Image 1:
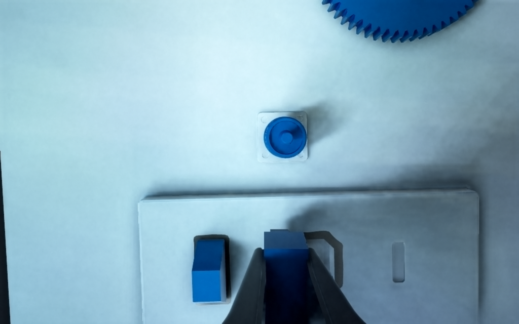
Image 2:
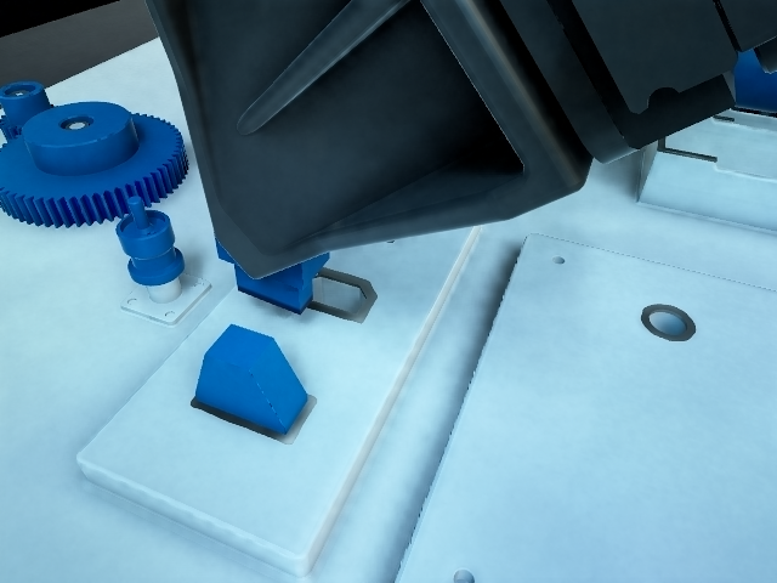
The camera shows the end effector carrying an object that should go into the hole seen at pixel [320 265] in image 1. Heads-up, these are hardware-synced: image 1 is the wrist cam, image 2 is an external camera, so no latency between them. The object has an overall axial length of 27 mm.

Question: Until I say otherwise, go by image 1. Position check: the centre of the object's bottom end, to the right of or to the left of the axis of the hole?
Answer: left
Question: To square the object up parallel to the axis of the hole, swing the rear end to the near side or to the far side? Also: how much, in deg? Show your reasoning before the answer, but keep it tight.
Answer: Leading end at (282, 254)
20 mm back along its center line: (284, 277)
If it were straight, that would be at (285, 272)
The difference has a component of 4.4 px to the far side
At about 3.51 px/mm, that's 4.4 / 3.51 = 1.3 mm
Its rear end leans asin(1.3 / 20) = 4° that way, so its leading end points to the near side
So: near side, 4 degrees
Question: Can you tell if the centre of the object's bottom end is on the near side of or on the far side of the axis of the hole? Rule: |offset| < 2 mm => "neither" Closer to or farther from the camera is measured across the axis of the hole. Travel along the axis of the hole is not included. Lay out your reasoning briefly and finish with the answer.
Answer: Image 1: leading end at (282, 254), hole at (320, 265)
Image 2: leading end at (277, 292), hole at (331, 291)
Let g be the gap along the axis, d the offset away from image 1's camera, and s the offset to the right in image 1
s ≈ -10.8 mm
In image 1 it looks -8.3 mm out along the axis: 0.31 g + 0.95 d + 0.1 s = -8.3
In image 2 it looks 0.7 mm out along the axis: 0.74 g - 0.14 d + 0.66 s = 0.7
Solving: g = 8.6 mm, d = -10.4 mm
So: near side
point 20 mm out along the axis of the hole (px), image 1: (329, 284)
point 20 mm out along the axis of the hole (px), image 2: (327, 227)
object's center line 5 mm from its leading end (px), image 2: (276, 276)
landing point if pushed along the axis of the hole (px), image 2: (281, 318)
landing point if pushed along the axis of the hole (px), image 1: (280, 247)
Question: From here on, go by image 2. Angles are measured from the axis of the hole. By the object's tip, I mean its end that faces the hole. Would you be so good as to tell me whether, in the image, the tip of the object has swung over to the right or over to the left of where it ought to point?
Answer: It has swung 3° over to the left.
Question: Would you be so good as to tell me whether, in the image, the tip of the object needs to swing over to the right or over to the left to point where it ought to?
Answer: It needs to swing 3° over to the right.
